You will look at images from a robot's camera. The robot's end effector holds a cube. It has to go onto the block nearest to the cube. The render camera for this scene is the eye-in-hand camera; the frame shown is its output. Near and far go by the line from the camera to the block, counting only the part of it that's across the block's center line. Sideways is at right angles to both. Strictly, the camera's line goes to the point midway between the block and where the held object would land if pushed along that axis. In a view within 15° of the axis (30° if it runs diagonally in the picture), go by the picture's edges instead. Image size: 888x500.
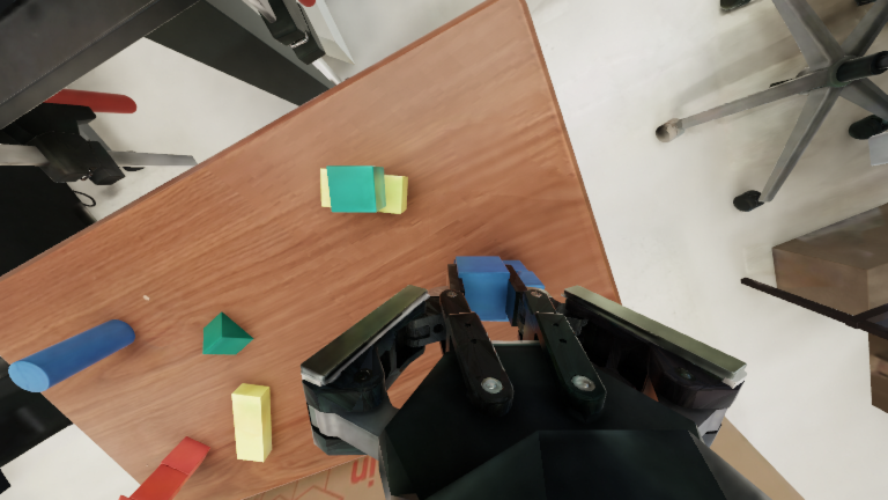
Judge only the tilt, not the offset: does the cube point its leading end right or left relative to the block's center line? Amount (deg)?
left, 1°
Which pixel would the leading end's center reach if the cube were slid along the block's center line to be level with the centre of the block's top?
[475, 274]
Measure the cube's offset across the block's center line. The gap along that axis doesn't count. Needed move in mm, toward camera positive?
-27.4 mm
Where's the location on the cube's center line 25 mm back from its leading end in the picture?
[482, 294]
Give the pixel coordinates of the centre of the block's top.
[500, 303]
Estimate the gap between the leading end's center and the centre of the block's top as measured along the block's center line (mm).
4.8 mm
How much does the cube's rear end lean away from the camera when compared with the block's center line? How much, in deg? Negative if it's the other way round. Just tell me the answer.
2
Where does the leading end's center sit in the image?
[476, 276]
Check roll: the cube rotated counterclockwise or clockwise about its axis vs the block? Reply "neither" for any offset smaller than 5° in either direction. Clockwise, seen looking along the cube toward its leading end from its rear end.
neither
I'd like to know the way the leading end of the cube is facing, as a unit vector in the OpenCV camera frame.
[-0.03, -0.31, 0.95]
